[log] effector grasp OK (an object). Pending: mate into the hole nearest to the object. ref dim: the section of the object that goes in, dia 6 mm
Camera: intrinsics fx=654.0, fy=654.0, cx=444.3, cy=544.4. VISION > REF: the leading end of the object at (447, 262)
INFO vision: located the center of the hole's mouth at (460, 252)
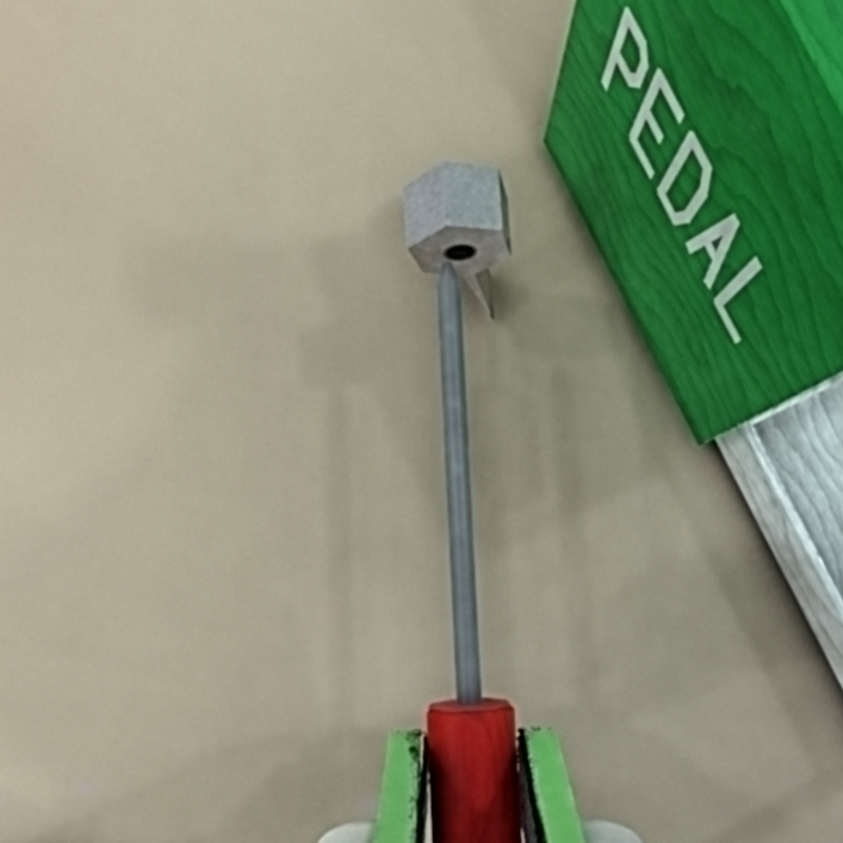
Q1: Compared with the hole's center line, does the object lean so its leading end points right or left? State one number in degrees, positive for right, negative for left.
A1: +1
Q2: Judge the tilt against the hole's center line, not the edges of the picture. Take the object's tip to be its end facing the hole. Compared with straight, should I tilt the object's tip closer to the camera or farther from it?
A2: Closer to the camera.
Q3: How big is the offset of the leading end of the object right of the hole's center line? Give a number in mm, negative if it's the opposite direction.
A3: -3.4
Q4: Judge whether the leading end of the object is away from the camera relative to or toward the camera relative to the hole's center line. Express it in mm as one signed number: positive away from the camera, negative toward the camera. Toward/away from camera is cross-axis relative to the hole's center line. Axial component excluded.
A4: -2.0
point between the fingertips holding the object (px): (472, 771)
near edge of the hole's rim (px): (459, 245)
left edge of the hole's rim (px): (445, 253)
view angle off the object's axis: 62°
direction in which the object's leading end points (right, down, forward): [-0.05, -1.00, 0.08]
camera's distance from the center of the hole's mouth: 17.8 cm
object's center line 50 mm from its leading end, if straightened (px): (460, 464)
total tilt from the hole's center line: 2°
